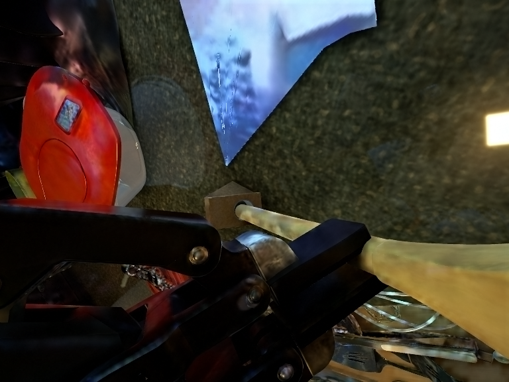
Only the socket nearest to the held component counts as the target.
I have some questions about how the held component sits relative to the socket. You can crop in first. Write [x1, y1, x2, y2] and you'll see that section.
[200, 180, 300, 280]
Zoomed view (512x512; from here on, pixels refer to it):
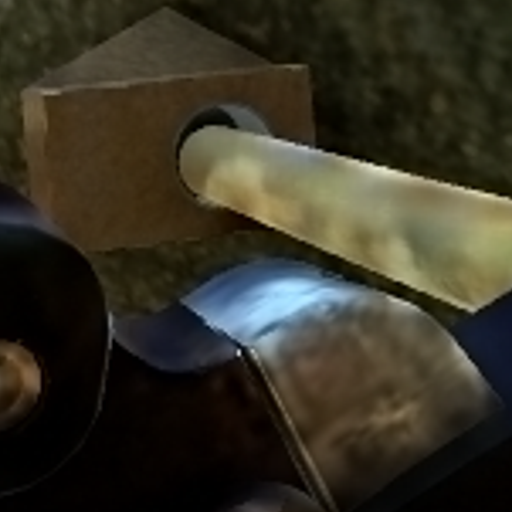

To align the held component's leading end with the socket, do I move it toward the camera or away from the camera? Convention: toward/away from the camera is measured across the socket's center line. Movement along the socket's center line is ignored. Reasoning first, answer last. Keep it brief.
Leading end at (212, 161), socket at (225, 156)
Gap along the axis ≈ 1.8 mm
Pushed straight in, it lands at (209, 160)
Its miss has a component of 14.4 px toward the camera
Scale that way ≈ 5.3 px/mm
Offset = 14.4 / 5.3 = 2.7 mm
=> Away

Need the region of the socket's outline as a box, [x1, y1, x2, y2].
[175, 105, 274, 207]

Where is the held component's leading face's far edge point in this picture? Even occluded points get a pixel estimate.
(246, 169)

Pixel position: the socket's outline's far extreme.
(273, 168)

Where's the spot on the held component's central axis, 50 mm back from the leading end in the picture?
(296, 186)

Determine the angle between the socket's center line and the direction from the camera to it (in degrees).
16°

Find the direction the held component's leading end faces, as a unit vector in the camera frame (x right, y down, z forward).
[-0.29, -0.01, 0.96]

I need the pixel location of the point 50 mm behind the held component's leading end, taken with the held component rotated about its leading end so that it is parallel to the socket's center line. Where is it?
(299, 183)
